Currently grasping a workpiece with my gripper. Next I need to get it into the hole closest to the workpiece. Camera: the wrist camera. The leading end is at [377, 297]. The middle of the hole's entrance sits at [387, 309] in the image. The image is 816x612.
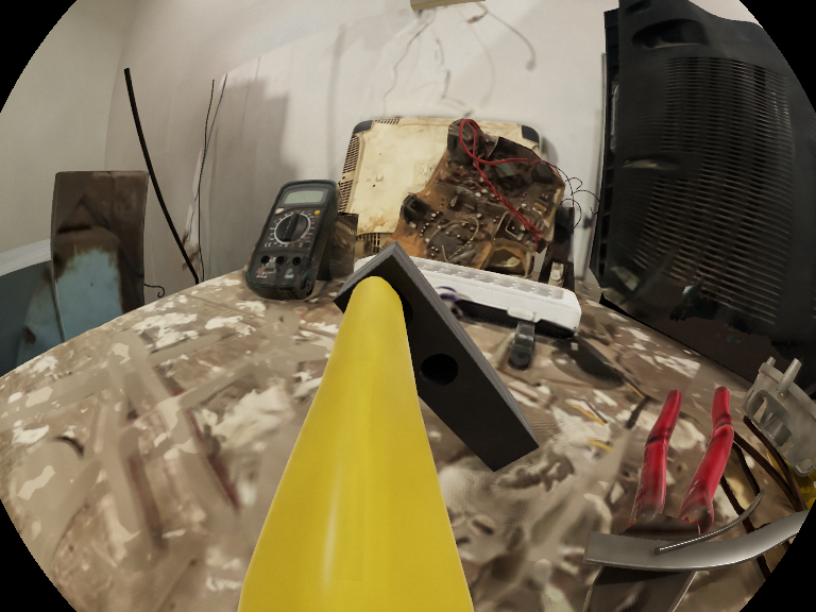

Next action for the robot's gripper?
Swing the workpiece's rear end 4° left, pivoting on its leading end. Move the workpiece 0.39 cm right and 0.39 cm farther from the camera. Then push it straight in.
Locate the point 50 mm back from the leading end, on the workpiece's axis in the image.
[369, 408]
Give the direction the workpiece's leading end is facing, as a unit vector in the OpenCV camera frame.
[-0.06, -0.38, 0.92]
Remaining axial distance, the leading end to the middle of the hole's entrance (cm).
0.26 cm
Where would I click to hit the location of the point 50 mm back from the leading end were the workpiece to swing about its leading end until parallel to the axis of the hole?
[348, 400]
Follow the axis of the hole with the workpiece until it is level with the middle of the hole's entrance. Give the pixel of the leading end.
[377, 295]
